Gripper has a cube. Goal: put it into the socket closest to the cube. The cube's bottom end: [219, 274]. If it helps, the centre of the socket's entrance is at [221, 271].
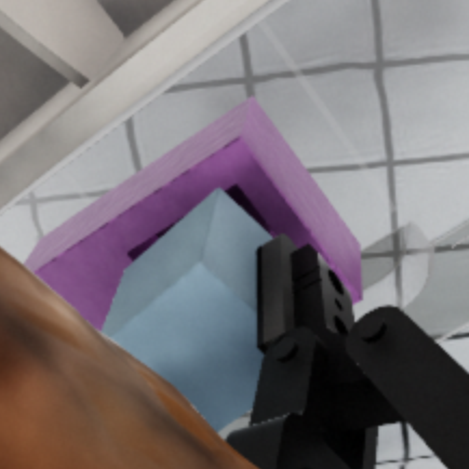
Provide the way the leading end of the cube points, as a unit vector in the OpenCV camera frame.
[0.05, -0.50, 0.87]
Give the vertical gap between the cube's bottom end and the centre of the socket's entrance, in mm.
8.3 mm
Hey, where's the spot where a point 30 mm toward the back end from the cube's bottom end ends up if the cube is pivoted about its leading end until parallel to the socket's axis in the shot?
[203, 341]
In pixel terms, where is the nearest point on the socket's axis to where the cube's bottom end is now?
[217, 287]
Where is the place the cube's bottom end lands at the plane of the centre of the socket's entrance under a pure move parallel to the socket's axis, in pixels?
[223, 258]
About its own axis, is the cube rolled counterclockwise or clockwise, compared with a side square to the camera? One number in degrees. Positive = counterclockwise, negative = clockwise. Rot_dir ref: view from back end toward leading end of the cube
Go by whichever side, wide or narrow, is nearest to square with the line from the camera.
-35
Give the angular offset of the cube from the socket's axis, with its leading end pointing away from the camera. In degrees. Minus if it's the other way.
-1
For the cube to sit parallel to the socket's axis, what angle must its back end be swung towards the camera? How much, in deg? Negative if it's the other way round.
1
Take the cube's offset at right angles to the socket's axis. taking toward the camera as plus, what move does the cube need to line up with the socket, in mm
-4.1 mm
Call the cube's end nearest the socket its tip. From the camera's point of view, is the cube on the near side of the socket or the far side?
The near side.
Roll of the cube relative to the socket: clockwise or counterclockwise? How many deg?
Counterclockwise, 9 degrees
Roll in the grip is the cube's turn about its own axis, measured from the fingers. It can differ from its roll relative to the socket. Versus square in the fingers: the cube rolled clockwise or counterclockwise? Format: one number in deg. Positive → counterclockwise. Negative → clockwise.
9
